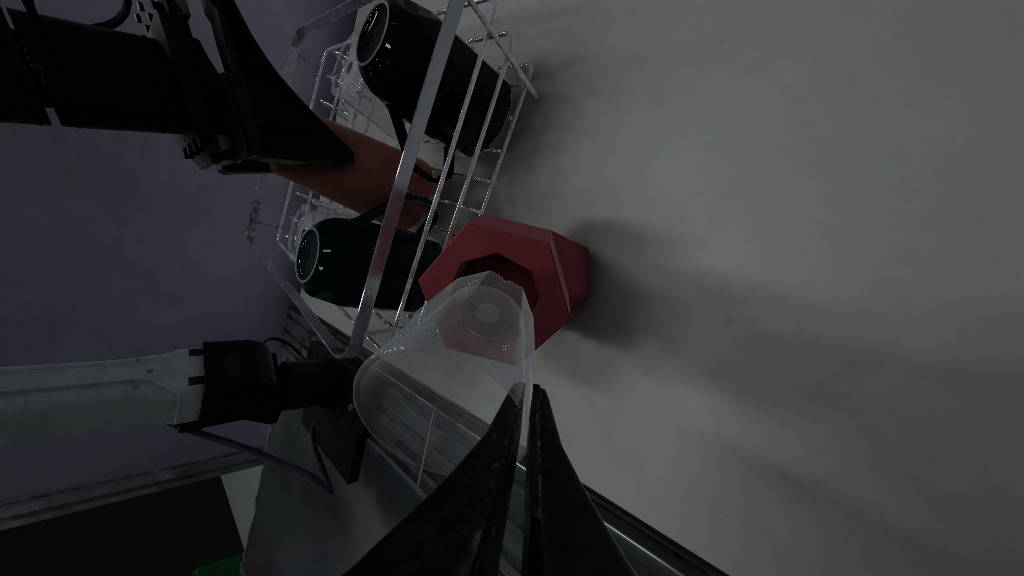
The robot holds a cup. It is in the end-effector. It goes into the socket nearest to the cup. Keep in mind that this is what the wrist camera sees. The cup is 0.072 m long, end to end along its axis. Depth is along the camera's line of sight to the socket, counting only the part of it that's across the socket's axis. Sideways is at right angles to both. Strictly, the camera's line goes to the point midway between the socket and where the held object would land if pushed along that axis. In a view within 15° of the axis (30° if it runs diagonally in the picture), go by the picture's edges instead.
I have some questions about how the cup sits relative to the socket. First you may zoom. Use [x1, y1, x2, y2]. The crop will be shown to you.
[370, 170, 630, 430]
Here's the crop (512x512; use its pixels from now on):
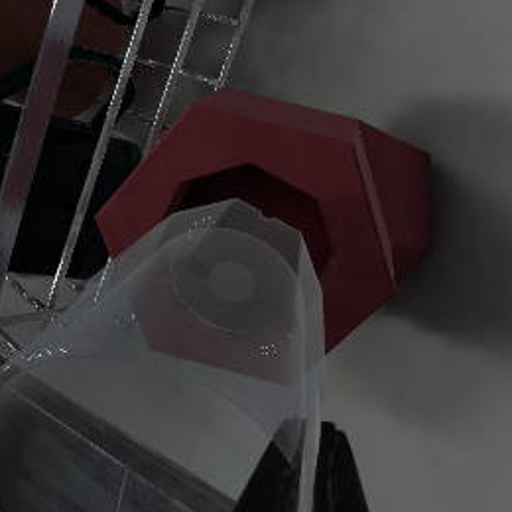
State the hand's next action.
Tilt the cup's back end 10° towards the camera, pivoting on its leading end. Shift the cup 1 mm left. Then push it straight in.
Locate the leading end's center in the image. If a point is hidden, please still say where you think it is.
(234, 276)
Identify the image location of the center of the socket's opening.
(243, 255)
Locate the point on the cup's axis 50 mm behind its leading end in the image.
(175, 406)
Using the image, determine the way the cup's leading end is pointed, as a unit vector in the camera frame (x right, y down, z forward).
[0.18, -0.47, 0.86]
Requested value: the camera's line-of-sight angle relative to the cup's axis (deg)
36°
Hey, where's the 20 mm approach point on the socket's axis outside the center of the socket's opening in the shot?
(229, 282)
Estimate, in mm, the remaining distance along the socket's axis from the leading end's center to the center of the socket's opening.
15 mm
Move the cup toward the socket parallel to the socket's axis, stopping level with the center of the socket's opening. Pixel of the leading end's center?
(244, 256)
